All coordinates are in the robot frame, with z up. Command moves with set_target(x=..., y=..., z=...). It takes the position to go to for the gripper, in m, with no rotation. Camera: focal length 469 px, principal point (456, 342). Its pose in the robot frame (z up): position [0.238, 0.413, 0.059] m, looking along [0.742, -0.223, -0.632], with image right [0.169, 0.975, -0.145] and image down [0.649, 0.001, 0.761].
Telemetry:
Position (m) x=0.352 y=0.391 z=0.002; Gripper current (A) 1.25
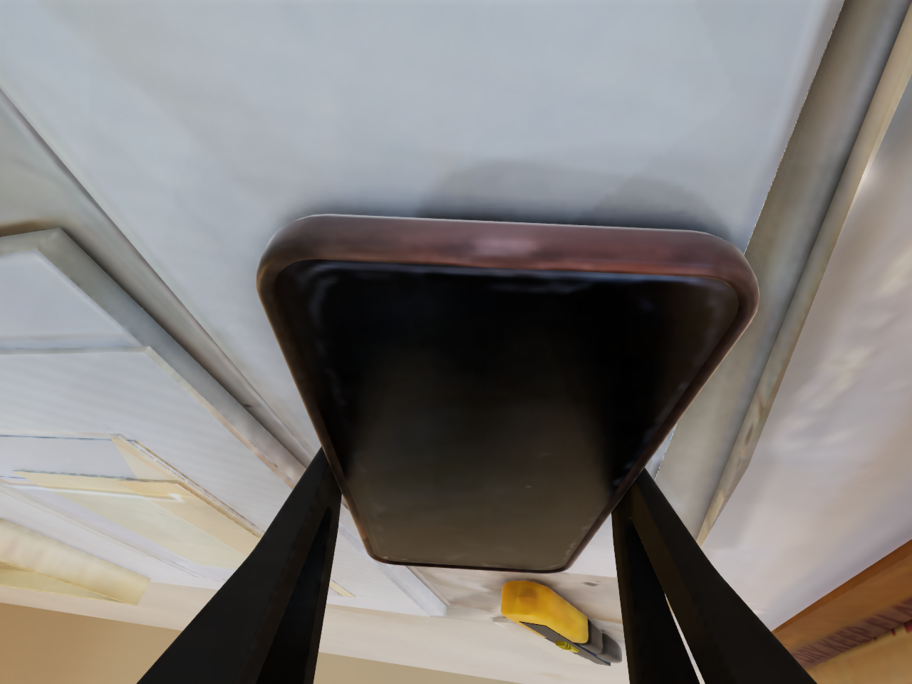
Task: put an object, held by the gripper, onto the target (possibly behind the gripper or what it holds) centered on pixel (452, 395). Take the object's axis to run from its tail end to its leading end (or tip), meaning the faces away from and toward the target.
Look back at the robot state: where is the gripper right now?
x=0.352 y=0.391 z=0.002
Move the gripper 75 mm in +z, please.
set_target(x=0.352, y=0.391, z=0.077)
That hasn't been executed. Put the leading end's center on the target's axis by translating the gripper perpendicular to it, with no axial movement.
set_target(x=0.331, y=0.387, z=0.002)
